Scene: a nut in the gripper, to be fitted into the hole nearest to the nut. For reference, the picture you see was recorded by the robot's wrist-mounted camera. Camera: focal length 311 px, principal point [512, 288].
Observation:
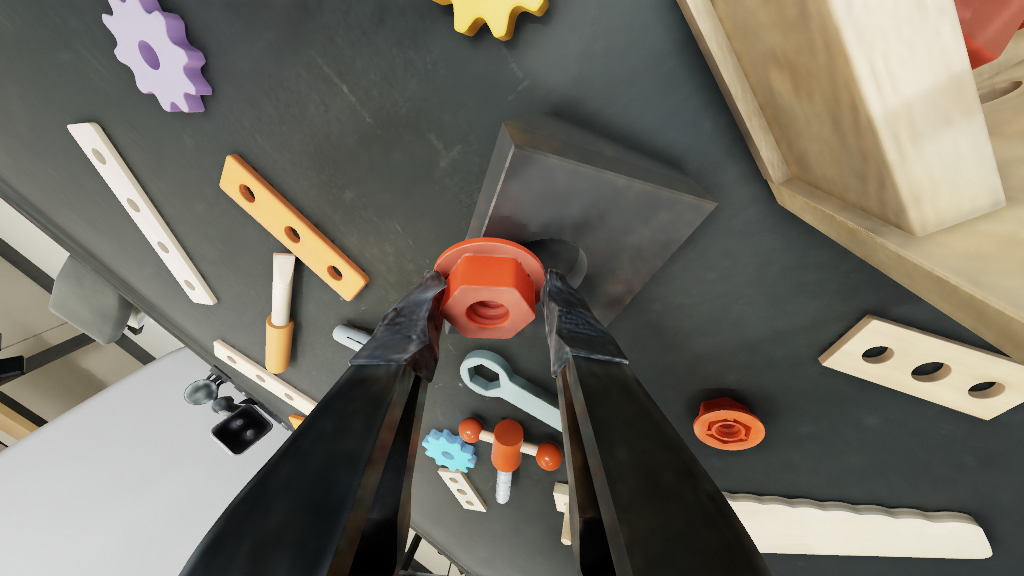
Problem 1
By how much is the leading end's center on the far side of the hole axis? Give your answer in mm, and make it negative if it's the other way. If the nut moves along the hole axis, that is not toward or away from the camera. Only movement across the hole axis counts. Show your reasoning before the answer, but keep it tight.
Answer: Leading end at [490, 279], hole at [538, 278]
Gap along the axis ≈ 9.7 mm
Pushed straight in, it lands at [485, 258]
Its miss has a component of 34.5 px nearer to the camera
Scale that way ≈ 1.97 px/mm
Offset = 34.5 / 1.97 = 17.5 mm
Answer: -17.5
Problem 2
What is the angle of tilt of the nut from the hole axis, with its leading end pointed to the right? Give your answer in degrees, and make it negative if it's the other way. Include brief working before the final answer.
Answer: Leading end at [490, 279]
10 mm back along its center line: [488, 305]
If it were straight, that would be at [495, 304]
The difference has a component of 7.1 px to the left
At about 3.47 px/mm, that's 7.1 / 3.47 = 2.0 mm
Its back end leans asin(2.0 / 10) = 12° that way, so its leading end points to the right
Answer: 12
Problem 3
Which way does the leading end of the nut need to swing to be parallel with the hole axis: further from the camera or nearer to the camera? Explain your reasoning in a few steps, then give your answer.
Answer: Leading end at [490, 279]
10 mm back along its center line: [488, 305]
If it were straight, that would be at [495, 304]
The difference has a component of 1.0 px nearer to the camera
At about 2.18 px/mm, that's 1.0 / 2.18 = 0.5 mm
Its back end leans asin(0.5 / 10) = 3° that way, so its leading end points further from the camera
Answer: Nearer
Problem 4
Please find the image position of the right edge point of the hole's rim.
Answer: [587, 263]
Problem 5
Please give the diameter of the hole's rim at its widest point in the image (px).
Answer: 103
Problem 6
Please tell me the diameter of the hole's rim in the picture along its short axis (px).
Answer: 66
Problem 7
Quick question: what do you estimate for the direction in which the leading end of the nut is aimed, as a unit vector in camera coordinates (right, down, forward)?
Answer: [0.00, -0.75, 0.66]
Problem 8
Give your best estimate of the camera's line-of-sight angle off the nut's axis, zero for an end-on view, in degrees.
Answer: 47
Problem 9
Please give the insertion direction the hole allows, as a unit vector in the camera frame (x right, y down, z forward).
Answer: [-0.21, -0.73, 0.65]
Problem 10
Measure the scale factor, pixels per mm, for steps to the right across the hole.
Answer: 2.7
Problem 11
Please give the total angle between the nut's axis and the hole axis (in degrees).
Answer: 12
